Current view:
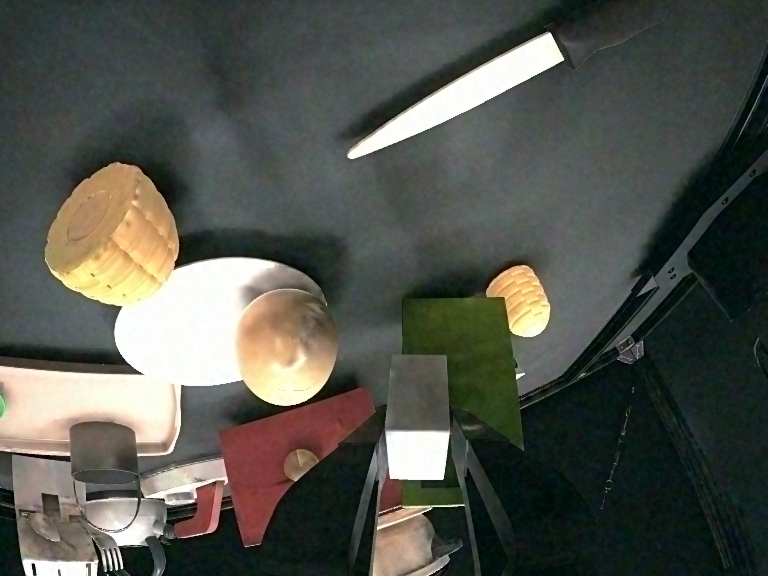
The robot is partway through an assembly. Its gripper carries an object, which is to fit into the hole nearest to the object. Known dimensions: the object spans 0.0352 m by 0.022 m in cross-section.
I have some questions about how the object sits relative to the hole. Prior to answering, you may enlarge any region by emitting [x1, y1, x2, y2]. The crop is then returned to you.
[300, 340, 480, 520]
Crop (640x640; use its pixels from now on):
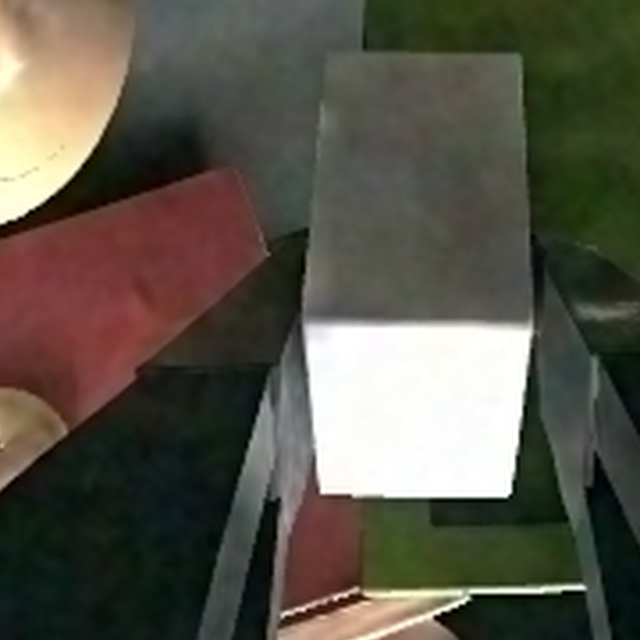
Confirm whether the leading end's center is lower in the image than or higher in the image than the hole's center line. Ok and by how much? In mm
0 mm
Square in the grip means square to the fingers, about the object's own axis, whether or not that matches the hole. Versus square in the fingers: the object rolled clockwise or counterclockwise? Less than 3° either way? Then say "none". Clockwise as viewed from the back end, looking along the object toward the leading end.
none
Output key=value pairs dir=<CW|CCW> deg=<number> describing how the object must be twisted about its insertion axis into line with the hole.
dir=CCW deg=2
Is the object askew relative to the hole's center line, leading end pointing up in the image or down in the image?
down
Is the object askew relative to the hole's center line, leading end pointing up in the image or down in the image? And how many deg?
down, 21°
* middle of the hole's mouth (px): [517, 384]
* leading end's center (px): [419, 368]
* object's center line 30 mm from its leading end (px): [421, 214]
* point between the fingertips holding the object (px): [417, 255]
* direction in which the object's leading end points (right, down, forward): [0.06, 0.82, 0.57]
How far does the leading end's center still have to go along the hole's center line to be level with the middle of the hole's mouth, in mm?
Can't tell exactly from nearly end-on: probably 7 to 26 mm. A look from the side would help.
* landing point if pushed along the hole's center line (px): [415, 390]
